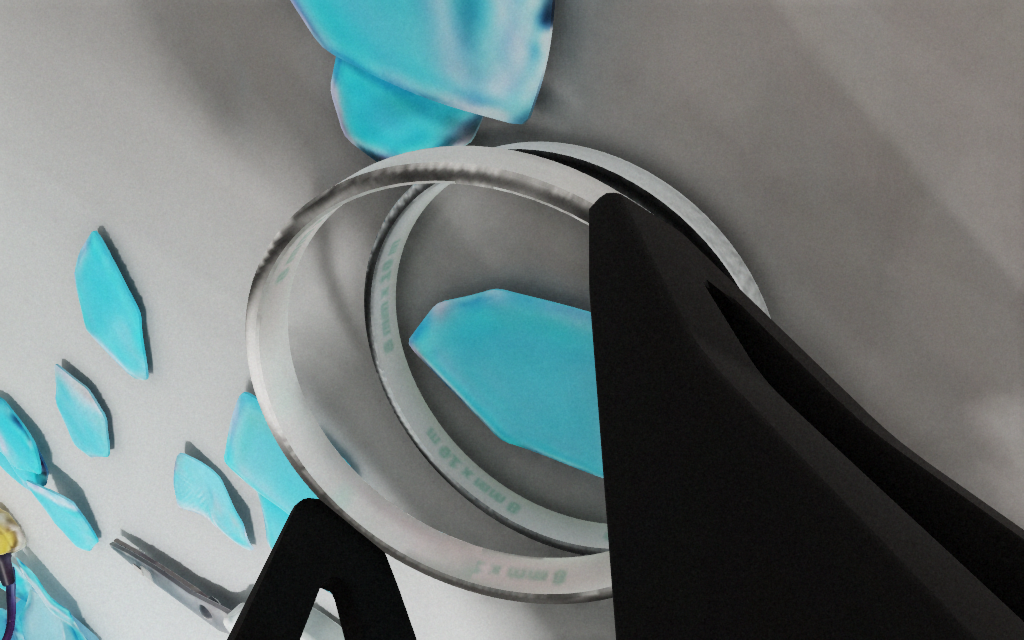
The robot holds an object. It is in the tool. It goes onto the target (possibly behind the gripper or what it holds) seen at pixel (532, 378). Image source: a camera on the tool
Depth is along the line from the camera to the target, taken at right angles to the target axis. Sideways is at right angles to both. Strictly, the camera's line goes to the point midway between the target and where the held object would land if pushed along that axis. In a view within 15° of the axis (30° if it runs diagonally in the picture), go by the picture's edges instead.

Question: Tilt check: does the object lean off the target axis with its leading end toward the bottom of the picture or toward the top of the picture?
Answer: Up
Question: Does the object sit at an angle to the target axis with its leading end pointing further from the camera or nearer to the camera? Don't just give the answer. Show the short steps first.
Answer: Leading end at (488, 393)
10 mm back along its center line: (467, 430)
If it were straight, that would be at (454, 424)
The difference has a component of 4.3 px nearer to the camera
At about 4.17 px/mm, that's 4.3 / 4.17 = 1.0 mm
Its rear end leans asin(1.0 / 10) = 6° that way, so its leading end points further from the camera
So: Further
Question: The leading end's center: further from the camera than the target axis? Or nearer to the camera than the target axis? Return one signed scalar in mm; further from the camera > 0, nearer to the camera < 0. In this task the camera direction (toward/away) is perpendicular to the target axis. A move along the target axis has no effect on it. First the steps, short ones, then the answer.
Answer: Leading end at (488, 393), target at (532, 378)
Gap along the axis ≈ 10.5 mm
Pushed straight on, it lands at (518, 365)
Its miss has a component of 1.2 px further from the camera
Scale that way ≈ 4.06 px/mm
Offset = 1.2 / 4.06 = 0.3 mm
So: 0.3
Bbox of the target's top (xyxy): [362, 150, 775, 559]
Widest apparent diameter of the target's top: 460 px
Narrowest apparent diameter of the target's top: 351 px
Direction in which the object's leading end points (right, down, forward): [0.29, -0.48, 0.83]
